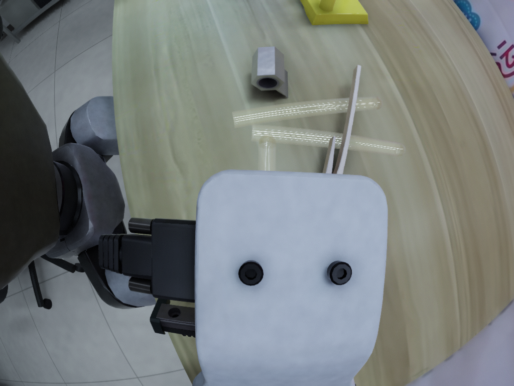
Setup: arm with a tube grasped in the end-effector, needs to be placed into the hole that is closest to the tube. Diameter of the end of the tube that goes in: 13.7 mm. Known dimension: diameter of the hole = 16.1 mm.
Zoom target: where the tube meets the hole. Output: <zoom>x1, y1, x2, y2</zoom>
<zoom>210, 50, 340, 180</zoom>
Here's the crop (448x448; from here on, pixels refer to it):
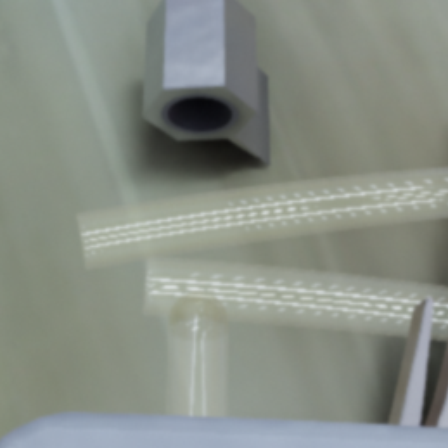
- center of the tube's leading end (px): (198, 295)
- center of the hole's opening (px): (199, 114)
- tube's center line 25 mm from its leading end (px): (197, 396)
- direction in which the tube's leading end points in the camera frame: [0.02, -0.97, 0.22]
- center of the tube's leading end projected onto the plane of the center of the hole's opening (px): (200, 119)

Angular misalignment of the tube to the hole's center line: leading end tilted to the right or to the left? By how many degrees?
left, 1°

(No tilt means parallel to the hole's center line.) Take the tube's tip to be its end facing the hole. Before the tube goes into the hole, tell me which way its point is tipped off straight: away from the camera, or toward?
Away

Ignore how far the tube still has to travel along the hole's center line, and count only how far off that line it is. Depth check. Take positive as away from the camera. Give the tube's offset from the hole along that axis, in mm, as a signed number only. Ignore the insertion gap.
+2

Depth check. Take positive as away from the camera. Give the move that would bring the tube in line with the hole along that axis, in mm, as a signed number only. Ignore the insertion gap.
-2
